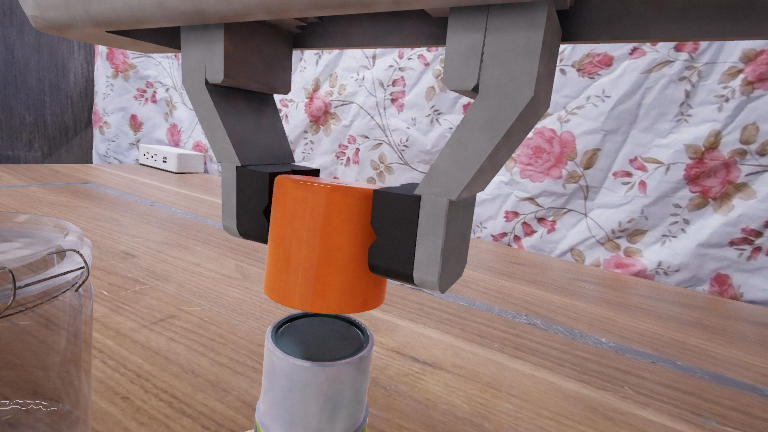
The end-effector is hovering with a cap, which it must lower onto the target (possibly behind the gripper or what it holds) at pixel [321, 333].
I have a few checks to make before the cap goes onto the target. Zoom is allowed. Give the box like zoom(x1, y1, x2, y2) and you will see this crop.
zoom(150, 122, 460, 432)
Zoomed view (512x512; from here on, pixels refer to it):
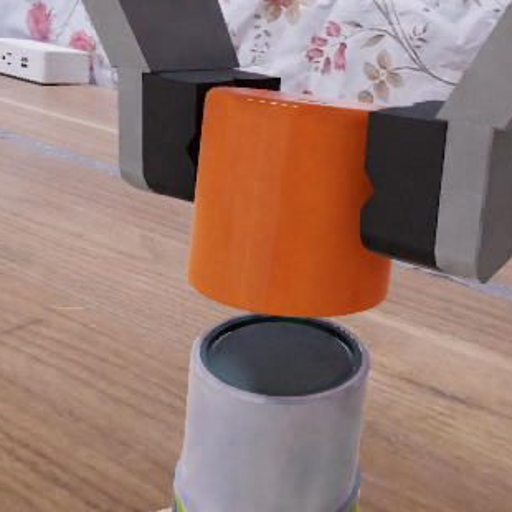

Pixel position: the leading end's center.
x=289, y=279

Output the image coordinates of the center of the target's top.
x=283, y=349

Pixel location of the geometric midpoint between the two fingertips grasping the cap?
x=309, y=228

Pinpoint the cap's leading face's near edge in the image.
x=286, y=316

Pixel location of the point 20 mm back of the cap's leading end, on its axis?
x=307, y=132

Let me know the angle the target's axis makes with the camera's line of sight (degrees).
61 degrees

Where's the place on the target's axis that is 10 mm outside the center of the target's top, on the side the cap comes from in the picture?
x=290, y=282

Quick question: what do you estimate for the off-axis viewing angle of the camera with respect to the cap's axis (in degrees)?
72 degrees

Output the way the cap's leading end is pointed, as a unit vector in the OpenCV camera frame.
[-0.13, 0.98, 0.12]

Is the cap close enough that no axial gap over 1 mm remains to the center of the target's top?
no

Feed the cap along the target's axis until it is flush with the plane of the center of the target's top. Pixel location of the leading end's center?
x=282, y=350

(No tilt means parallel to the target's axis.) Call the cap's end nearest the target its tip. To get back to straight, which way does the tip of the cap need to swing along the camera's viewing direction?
Away from the camera

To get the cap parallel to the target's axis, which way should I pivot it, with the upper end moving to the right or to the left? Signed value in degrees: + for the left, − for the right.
+1

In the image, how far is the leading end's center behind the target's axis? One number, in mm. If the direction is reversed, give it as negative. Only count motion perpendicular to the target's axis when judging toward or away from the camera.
-0.1

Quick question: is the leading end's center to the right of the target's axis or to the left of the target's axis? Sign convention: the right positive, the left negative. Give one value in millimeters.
-0.1
